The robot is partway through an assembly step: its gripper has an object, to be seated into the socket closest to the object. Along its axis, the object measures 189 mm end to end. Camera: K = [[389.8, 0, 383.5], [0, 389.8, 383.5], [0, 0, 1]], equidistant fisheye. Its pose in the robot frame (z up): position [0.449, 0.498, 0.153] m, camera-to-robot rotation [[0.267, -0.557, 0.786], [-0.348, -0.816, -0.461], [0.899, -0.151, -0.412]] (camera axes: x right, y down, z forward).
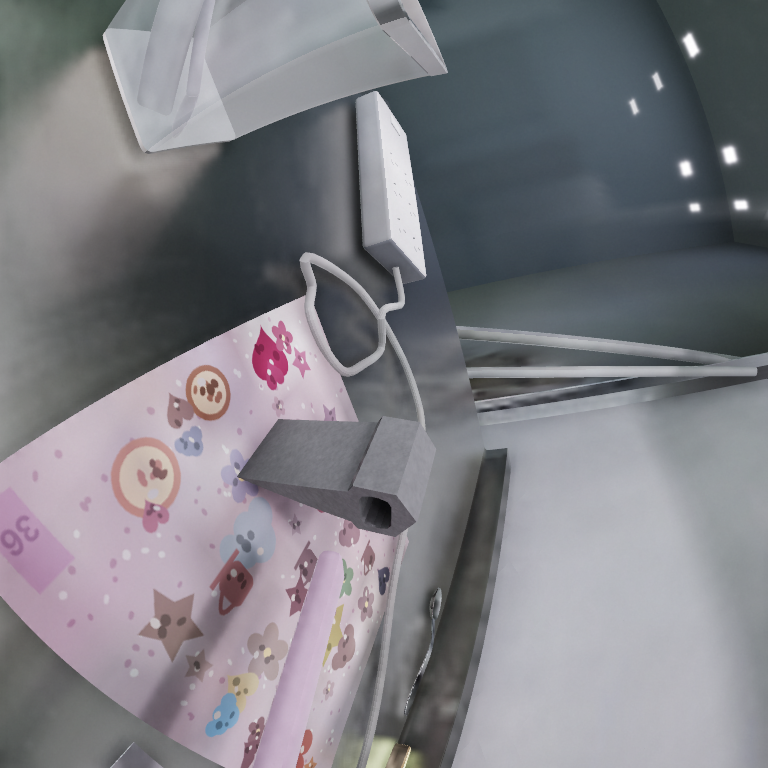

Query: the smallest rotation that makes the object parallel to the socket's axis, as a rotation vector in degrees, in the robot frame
[0, -10, 5]
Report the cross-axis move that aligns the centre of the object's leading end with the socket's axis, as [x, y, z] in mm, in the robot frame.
[0.0, -3.8, 6.3]
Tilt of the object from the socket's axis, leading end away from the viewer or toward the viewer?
away
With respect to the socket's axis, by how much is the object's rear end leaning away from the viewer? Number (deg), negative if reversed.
-9
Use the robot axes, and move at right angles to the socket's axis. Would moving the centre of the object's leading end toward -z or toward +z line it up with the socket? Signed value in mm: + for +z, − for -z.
6.3
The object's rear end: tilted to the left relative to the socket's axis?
no
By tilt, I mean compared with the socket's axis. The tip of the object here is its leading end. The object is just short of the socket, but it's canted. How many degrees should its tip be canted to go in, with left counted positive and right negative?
-5°
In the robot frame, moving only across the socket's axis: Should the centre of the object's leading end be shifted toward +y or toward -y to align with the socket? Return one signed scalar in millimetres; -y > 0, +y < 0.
3.8
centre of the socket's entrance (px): (375, 513)
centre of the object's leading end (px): (333, 560)
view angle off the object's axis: 56°
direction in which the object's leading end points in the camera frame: [0.14, -0.46, 0.88]
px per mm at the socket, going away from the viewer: 1.5
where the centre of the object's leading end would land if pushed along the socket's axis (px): (355, 506)
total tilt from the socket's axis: 11°
